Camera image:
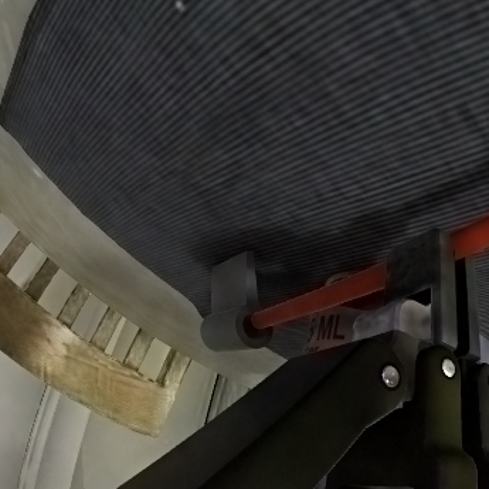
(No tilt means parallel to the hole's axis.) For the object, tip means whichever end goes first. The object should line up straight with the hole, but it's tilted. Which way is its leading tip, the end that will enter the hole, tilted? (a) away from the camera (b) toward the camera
a
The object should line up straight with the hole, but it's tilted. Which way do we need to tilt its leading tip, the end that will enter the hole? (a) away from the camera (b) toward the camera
b
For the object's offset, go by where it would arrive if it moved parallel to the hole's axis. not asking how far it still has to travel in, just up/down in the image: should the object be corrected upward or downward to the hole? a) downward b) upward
a
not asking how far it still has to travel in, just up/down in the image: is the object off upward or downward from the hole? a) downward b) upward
b
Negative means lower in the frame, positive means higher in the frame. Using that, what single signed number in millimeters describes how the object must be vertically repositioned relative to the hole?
-2.3 mm
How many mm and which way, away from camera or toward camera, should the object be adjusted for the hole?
1.5 mm toward the camera.
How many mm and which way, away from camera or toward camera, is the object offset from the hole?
1.5 mm away from the camera.
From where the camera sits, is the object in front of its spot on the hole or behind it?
behind
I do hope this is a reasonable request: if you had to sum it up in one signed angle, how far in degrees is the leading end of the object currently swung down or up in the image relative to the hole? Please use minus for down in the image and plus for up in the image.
-3°
